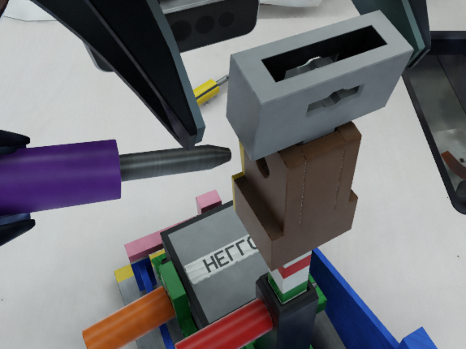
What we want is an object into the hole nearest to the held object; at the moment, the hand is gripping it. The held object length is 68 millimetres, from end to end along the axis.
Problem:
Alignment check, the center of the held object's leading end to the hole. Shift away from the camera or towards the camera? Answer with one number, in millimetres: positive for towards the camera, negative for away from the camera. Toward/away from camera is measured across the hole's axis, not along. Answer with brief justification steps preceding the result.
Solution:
Leading end at x=229, y=154, hole at x=262, y=164
Gap along the axis ≈ 7.6 mm
Pushed straight in, it lands at x=253, y=144
Its miss has a component of 0.5 px away from the camera
Scale that way ≈ 1.05 px/mm
Offset = 0.5 / 1.05 = 0.5 mm
So: +0.5
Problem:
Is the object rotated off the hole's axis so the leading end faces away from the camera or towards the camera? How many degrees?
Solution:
away, 4 degrees
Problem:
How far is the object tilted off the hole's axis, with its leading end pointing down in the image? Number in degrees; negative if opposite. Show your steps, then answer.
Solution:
Leading end at x=229, y=154
50 mm back along its center line: x=27, y=179
If it were straight, that would be at x=39, y=230
The difference has a component of 50.5 px up in the image
At about 4.17 px/mm, that's 50.5 / 4.17 = 12.1 mm
Its rear end leans asin(12.1 / 50) = 14° that way, so its leading end points down in the image
So: +14
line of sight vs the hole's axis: 72 degrees
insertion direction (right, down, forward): [0.84, -0.32, 0.43]
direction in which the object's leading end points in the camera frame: [0.89, -0.07, 0.46]
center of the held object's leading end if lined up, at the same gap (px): x=238, y=174
